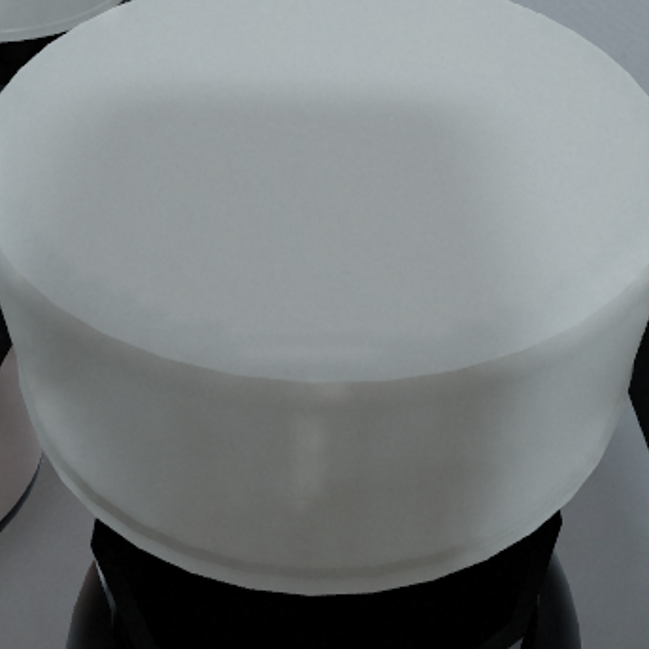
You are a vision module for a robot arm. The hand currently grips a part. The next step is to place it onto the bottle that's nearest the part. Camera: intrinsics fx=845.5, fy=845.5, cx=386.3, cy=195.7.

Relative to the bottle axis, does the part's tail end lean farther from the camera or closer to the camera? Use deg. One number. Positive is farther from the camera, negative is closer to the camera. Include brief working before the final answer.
If it were straight, the part would be seen about 44° from end-on
It's seen about 43° from end-on
Its tail end leans 44 - 43 = 1° closer to the camera, so its bottom points farther from the camera
Answer: -1
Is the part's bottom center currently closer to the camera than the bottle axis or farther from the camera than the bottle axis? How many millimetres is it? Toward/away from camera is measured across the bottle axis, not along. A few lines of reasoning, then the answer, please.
Bottom at (332, 304), bottle at (328, 477)
Gap along the axis ≈ 18.0 mm
Pushed straight on, it lands at (330, 434)
Its miss has a component of 43.3 px farther from the camera
Scale that way ≈ 9.29 px/mm
Offset = 43.3 / 9.29 = 4.7 mm
Answer: Farther, 4.7 mm
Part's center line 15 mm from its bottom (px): (335, 158)
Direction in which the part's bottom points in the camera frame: [-0.05, 0.77, 0.64]
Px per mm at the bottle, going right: 11.0
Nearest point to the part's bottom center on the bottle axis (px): (330, 347)
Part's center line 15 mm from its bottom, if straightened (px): (335, 157)
